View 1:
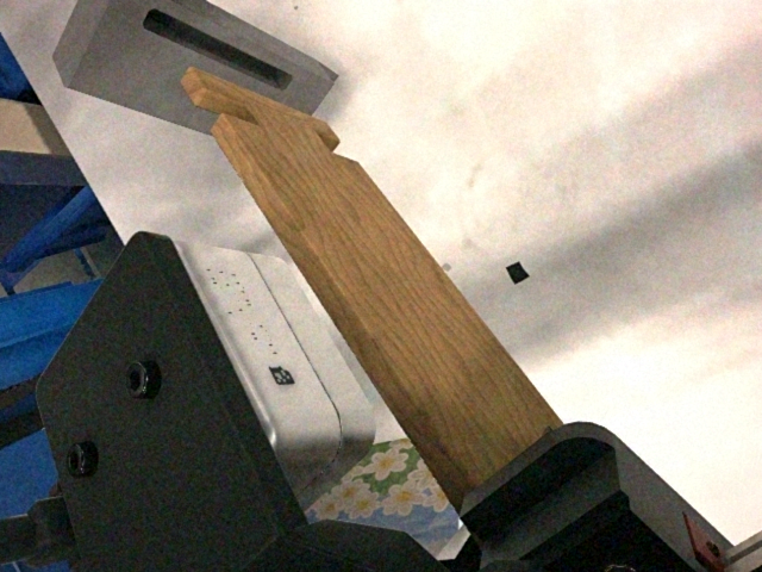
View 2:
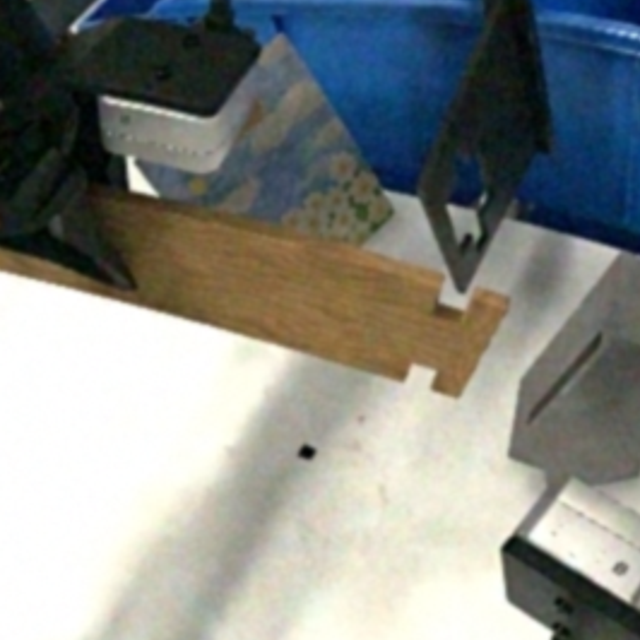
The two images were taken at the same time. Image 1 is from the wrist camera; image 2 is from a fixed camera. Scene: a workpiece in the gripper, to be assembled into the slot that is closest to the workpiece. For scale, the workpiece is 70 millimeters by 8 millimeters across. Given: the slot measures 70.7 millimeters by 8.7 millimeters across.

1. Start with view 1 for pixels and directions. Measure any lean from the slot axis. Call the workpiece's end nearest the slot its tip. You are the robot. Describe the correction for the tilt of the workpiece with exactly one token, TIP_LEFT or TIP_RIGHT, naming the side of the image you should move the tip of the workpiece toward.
TIP_RIGHT
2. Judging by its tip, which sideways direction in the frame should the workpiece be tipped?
Right
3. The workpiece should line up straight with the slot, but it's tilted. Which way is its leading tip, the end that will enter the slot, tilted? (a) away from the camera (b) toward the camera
b
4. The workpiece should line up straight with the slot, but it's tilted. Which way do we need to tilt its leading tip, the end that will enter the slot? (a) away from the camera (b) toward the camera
a
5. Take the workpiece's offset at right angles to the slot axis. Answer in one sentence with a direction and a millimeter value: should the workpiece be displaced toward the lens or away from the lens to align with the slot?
It should be displaced 1.7 mm away from the lens.
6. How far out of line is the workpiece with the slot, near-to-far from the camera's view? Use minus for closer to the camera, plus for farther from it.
-1.7 mm
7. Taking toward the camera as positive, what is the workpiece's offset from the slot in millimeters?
1.7 mm
